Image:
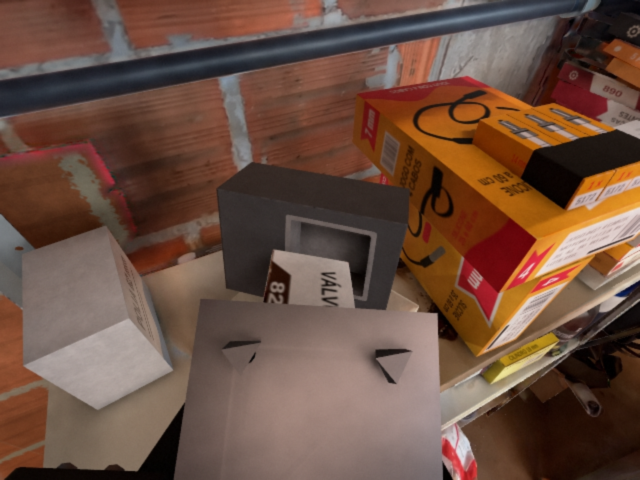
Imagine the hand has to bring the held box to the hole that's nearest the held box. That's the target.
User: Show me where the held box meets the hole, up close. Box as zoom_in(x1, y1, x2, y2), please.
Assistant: zoom_in(240, 190, 440, 390)
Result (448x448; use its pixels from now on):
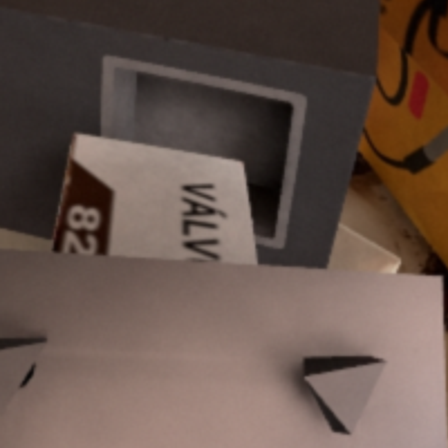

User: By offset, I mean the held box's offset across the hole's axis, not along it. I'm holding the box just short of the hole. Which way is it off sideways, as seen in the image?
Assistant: Left.

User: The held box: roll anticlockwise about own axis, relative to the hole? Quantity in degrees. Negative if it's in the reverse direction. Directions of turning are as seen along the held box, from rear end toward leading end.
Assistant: -7

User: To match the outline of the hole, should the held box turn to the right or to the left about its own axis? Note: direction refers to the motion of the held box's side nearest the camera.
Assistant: left

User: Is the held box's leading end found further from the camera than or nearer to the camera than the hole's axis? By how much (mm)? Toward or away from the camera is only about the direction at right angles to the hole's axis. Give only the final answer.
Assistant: 6 mm further

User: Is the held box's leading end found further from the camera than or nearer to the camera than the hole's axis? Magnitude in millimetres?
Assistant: 6 mm further

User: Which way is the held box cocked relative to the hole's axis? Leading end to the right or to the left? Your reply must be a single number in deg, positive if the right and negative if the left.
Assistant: -14

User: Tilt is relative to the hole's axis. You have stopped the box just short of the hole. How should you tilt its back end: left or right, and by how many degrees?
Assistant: Left, 14°

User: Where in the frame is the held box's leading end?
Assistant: (148, 209)

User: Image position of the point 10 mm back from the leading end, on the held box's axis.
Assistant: (147, 240)

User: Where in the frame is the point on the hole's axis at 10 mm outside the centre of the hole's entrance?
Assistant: (187, 182)

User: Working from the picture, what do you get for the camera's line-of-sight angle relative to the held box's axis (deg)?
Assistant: 40

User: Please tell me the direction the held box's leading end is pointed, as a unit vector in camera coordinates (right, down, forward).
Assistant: [-0.01, -0.53, 0.85]

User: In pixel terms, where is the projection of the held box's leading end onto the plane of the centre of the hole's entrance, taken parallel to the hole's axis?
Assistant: (167, 167)
